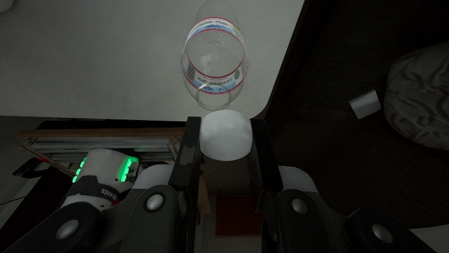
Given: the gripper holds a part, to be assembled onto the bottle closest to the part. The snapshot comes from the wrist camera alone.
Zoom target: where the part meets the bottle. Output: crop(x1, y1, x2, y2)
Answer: crop(150, 60, 290, 200)
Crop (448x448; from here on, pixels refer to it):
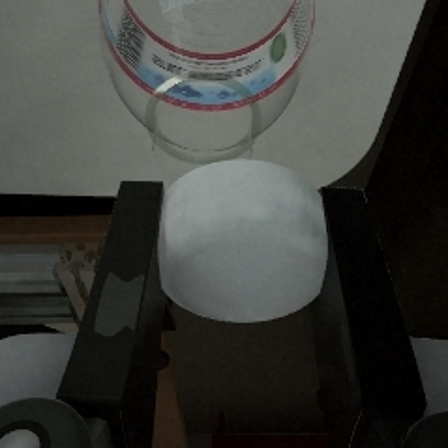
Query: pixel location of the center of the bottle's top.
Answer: (202, 152)
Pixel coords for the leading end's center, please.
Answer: (242, 221)
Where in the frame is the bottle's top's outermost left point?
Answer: (152, 151)
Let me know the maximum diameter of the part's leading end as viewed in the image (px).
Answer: 169 px
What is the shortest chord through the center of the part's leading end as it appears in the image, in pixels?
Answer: 115 px
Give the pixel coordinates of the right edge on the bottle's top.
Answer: (252, 152)
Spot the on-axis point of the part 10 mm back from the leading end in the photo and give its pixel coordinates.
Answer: (242, 269)
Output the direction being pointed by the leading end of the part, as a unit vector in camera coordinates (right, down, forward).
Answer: [0.01, -0.72, 0.69]
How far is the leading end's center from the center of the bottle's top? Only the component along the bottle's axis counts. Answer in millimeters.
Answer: 29.9 mm
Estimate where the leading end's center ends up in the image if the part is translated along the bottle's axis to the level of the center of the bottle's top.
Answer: (238, 112)
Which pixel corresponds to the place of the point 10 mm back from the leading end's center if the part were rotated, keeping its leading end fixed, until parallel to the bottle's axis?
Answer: (243, 271)
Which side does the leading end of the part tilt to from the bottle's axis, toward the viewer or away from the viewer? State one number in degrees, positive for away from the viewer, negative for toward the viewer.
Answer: 3
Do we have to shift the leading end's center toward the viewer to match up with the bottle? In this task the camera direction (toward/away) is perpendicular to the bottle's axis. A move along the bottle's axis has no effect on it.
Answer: No
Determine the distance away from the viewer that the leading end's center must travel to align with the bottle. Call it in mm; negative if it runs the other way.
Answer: 11.4
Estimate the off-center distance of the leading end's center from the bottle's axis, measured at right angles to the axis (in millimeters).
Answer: 13.8 mm
